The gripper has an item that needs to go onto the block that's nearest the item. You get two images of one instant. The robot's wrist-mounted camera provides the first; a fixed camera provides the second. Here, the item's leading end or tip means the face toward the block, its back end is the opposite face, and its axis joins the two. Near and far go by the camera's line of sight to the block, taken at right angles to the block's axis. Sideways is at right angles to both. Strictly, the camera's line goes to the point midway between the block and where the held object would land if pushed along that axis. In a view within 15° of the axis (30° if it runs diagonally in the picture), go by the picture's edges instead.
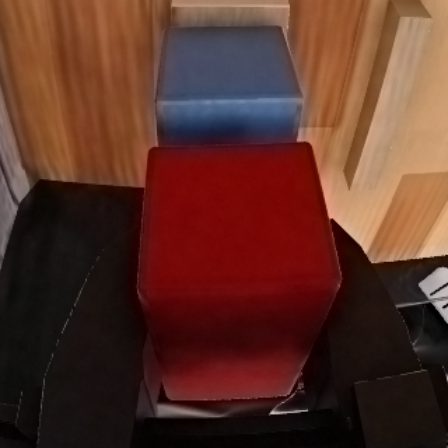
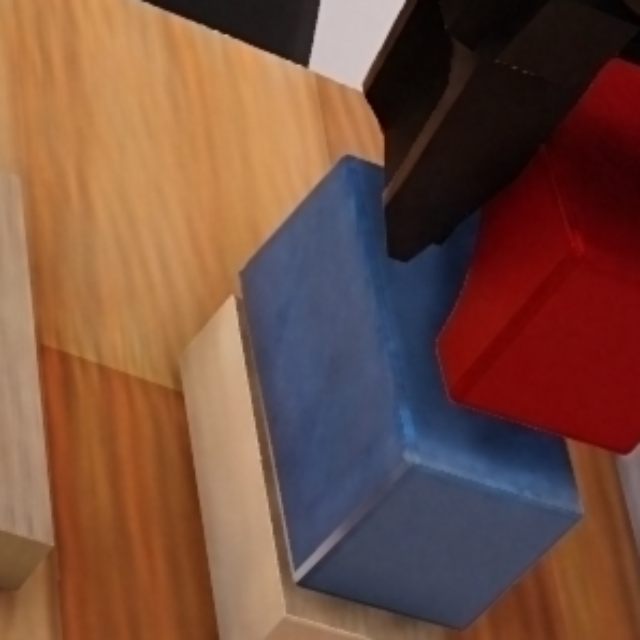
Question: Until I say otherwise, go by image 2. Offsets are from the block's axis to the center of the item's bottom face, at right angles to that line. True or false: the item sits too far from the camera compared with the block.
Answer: True
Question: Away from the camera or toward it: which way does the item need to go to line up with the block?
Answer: toward
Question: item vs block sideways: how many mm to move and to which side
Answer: 2.5 mm, right
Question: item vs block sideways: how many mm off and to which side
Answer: 2.5 mm, left
